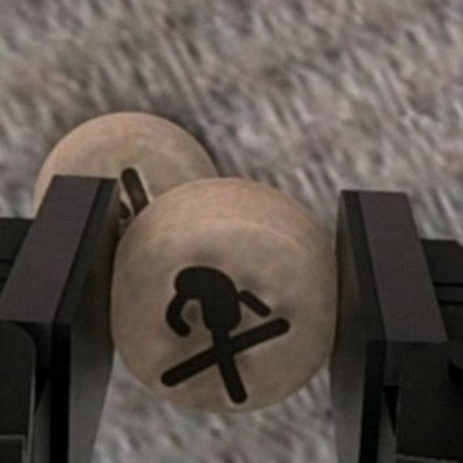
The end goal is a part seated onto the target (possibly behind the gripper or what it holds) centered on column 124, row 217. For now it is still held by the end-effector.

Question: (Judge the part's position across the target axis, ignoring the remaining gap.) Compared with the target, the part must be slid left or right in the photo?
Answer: Left
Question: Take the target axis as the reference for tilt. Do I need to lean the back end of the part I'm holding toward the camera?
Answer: Yes.
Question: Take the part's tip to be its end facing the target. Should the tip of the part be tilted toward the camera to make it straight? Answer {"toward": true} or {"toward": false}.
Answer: {"toward": false}
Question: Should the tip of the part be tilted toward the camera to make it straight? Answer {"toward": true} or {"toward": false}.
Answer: {"toward": false}
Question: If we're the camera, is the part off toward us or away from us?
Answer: toward us
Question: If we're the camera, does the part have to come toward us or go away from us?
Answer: away from us
